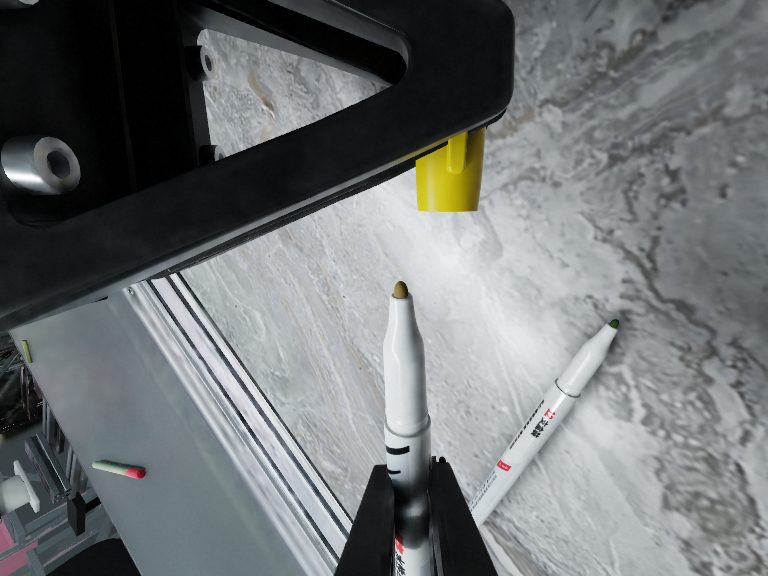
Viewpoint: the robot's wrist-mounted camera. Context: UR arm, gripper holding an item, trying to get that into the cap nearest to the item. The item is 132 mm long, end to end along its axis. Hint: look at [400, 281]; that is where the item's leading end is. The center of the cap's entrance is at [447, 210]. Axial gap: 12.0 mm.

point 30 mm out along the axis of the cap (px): [441, 362]
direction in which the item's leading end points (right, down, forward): [-0.06, -0.90, -0.43]

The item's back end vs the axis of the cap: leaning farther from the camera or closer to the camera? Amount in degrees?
12 degrees farther

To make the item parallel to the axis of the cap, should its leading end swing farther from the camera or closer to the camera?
farther
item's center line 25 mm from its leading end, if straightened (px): [399, 408]
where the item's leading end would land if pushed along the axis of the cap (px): [401, 212]

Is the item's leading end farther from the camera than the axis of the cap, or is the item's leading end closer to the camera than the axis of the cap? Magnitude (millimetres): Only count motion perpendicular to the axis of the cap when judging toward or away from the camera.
Can't tell exactly from this view: somewhere between 12.0 mm closer and 0.0 mm. I'd look again from closer, or from another side.

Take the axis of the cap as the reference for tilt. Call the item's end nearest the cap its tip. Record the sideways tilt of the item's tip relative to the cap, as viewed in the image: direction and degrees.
Left, 2°
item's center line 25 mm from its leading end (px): [405, 392]
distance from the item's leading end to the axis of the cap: 10.2 mm
